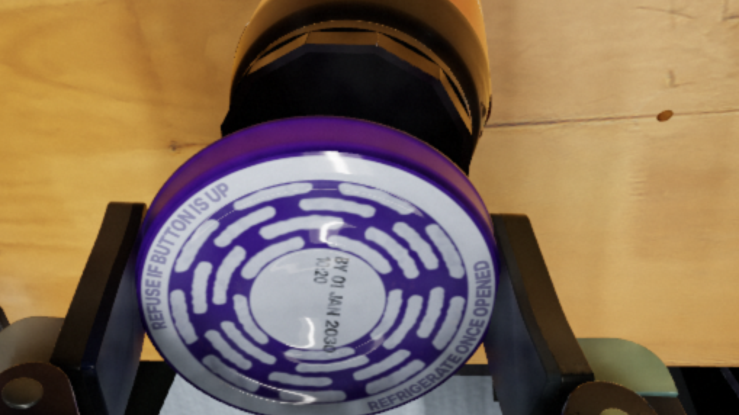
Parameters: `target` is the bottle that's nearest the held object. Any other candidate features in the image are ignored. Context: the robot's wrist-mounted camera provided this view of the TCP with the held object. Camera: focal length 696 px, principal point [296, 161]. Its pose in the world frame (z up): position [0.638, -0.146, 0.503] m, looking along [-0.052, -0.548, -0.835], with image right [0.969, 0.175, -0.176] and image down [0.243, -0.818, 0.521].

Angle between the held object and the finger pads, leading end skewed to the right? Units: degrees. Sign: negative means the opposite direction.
-1
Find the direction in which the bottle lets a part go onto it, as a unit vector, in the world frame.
[0.00, 0.00, -1.00]
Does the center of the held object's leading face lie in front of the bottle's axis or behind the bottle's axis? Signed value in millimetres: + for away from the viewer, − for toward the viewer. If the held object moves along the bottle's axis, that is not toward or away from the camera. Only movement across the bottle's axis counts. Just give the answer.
0.5
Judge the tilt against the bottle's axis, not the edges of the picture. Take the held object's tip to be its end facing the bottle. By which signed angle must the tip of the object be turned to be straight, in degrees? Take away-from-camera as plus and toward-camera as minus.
-2°
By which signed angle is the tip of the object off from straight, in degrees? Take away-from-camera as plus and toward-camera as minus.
+2°
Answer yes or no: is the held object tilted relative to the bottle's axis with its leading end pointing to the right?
no
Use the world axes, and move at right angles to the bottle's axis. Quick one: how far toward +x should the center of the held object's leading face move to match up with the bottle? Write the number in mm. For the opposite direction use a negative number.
0.1
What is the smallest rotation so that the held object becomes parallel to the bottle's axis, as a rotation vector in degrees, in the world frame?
[2, -10, 0]
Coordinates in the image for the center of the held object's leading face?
[316, 270]
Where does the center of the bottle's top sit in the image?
[342, 160]
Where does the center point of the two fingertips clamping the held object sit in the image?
[317, 219]
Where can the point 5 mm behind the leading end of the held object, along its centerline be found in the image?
[317, 288]
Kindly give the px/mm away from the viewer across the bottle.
3.6
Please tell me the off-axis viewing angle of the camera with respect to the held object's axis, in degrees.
41
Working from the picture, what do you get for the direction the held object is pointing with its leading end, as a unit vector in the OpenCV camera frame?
[0.00, -0.53, 0.85]
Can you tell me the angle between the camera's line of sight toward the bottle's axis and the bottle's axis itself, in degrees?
32
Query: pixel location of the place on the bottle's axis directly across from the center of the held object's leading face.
[317, 268]
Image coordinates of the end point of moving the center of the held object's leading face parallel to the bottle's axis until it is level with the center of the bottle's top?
[341, 161]
